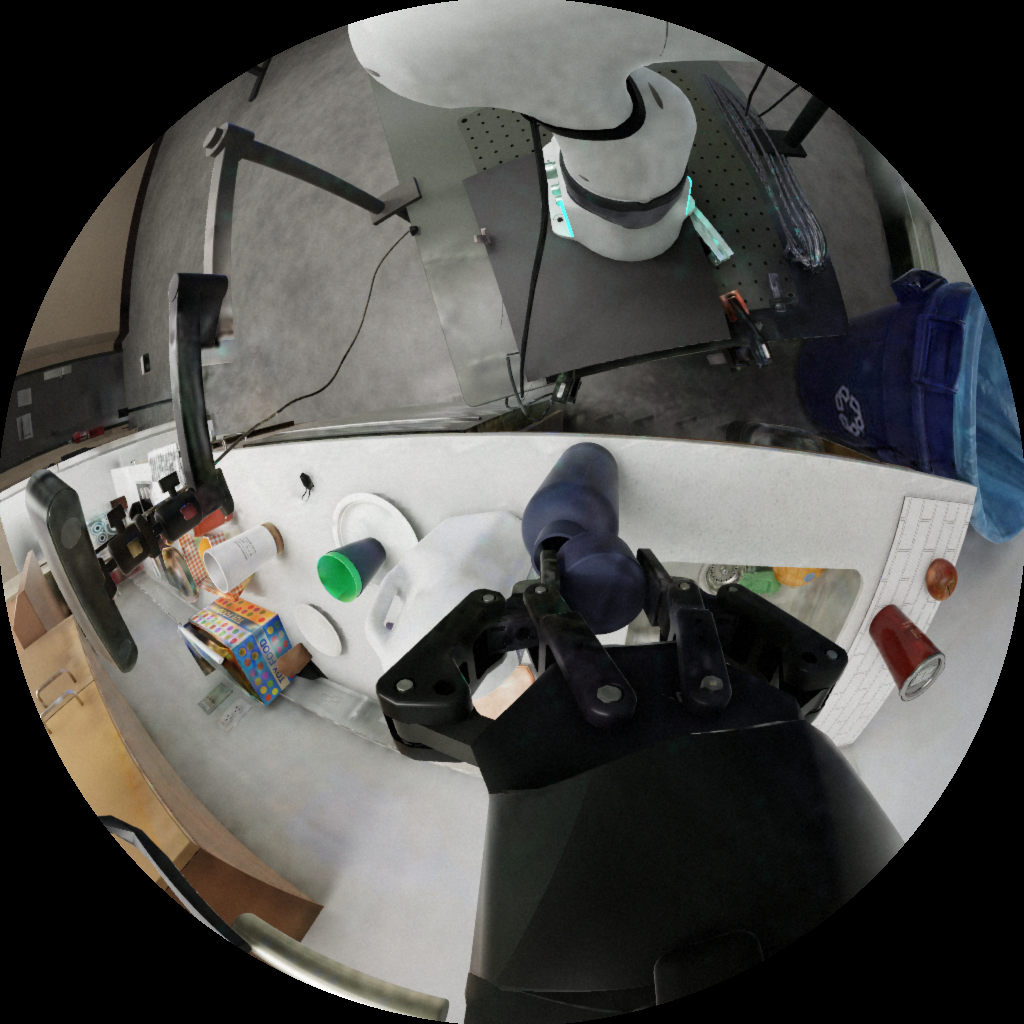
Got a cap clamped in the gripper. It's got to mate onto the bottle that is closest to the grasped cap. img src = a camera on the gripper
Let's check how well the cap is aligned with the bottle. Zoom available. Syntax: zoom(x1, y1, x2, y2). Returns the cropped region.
zoom(460, 420, 710, 670)
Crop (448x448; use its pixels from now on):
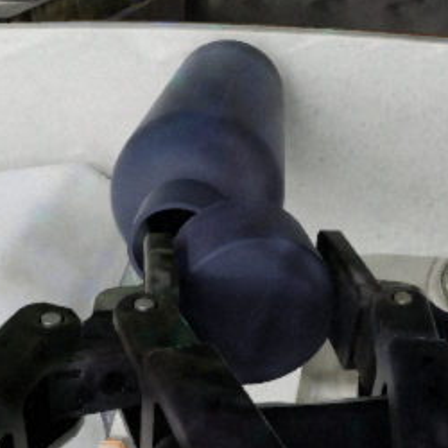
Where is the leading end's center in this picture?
(239, 268)
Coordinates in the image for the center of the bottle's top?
(178, 251)
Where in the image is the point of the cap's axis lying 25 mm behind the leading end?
(254, 312)
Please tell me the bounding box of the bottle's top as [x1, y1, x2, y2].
[127, 203, 230, 295]
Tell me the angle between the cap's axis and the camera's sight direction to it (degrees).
28°
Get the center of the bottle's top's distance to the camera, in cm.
21.8 cm
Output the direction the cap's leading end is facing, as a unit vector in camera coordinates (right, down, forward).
[0.06, -0.29, 0.96]
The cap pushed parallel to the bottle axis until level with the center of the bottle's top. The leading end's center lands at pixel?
(246, 217)
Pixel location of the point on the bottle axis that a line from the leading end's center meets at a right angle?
(160, 304)
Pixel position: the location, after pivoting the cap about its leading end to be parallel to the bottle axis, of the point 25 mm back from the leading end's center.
(230, 318)
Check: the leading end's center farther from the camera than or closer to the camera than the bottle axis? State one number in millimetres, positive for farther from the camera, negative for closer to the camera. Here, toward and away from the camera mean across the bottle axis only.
-18.5
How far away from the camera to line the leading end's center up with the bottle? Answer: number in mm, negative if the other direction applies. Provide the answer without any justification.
18.5
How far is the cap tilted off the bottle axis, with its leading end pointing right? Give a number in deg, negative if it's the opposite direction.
-12
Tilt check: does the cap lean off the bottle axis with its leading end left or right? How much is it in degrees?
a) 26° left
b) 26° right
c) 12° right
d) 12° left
d
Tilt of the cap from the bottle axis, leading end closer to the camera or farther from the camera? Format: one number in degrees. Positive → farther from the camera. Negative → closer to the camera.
7
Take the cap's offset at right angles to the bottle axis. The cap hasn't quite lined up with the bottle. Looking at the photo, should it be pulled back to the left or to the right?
It should be pulled back to the left.
